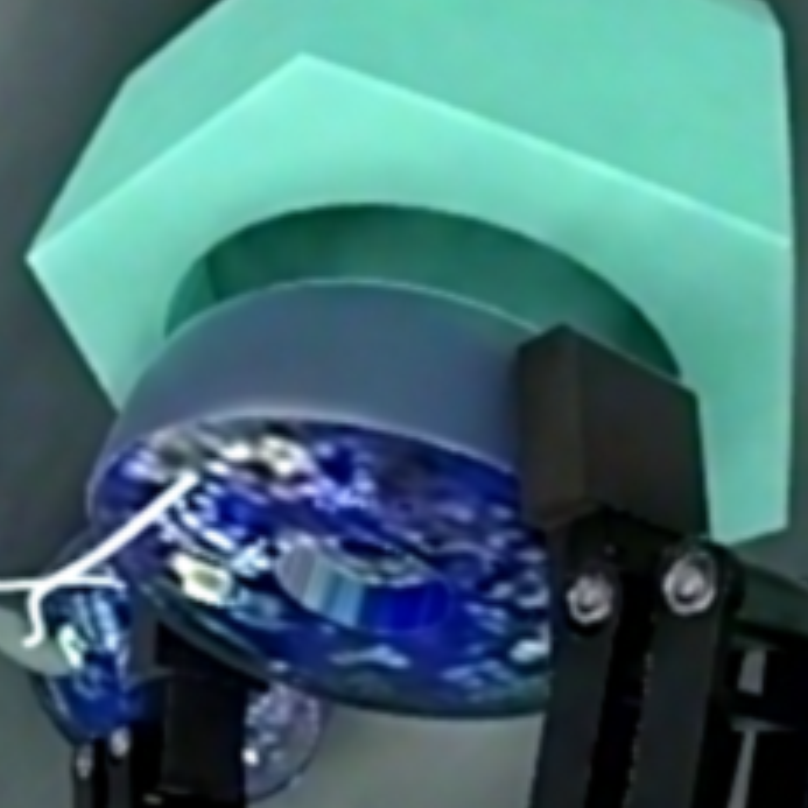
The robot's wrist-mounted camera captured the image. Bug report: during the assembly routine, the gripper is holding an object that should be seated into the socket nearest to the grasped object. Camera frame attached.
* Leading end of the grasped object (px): [400, 451]
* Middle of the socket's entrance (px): [419, 402]
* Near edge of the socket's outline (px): [466, 215]
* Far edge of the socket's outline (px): [385, 533]
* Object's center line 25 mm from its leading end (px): [352, 632]
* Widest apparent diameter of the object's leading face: 504 px
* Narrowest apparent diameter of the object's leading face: 294 px
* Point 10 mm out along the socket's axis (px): [403, 467]
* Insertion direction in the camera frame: [0.26, -0.74, 0.62]
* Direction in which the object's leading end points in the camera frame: [0.27, -0.73, 0.63]
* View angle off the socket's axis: 53°
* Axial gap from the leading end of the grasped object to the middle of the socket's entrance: 0.78 cm
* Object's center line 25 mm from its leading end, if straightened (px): [352, 633]
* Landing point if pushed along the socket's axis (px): [414, 400]
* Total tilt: 1°
